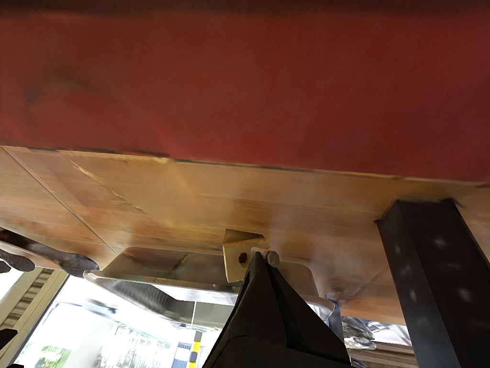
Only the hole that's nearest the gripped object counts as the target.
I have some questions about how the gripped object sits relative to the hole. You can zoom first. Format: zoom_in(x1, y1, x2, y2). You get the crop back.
zoom_in(200, 200, 300, 300)
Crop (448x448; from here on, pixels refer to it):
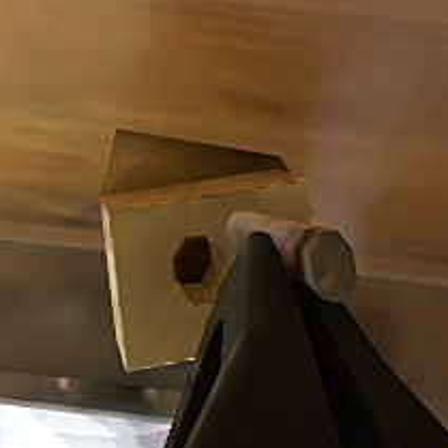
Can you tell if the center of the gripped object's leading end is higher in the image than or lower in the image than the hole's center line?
higher
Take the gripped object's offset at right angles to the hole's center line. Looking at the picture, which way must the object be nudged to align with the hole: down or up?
Down
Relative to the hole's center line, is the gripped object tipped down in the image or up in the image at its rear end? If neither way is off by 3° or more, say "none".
up
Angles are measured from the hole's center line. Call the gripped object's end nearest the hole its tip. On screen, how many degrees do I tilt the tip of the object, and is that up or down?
3.8°, up
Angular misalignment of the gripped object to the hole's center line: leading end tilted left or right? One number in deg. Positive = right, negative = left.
-3.5
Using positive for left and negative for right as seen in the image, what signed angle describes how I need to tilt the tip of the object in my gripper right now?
-3.5°
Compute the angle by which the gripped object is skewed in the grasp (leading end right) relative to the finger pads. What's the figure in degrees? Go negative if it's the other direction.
-0.2
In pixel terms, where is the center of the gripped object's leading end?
(241, 236)
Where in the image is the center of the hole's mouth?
(200, 270)
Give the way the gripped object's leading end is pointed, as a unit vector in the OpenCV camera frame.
[-0.22, 0.22, 0.95]
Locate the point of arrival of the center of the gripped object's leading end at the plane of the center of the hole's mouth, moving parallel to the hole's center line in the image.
(208, 210)
